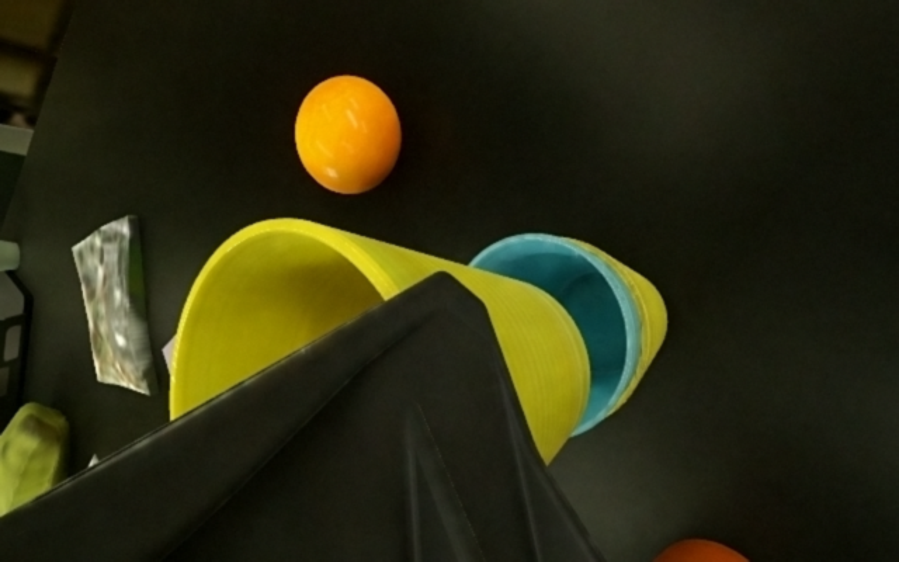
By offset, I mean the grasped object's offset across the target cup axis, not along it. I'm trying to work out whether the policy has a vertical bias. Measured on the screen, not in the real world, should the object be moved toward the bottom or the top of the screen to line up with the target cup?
Top
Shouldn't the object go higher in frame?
Yes
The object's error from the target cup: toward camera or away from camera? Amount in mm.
Toward camera, 8.2 mm.
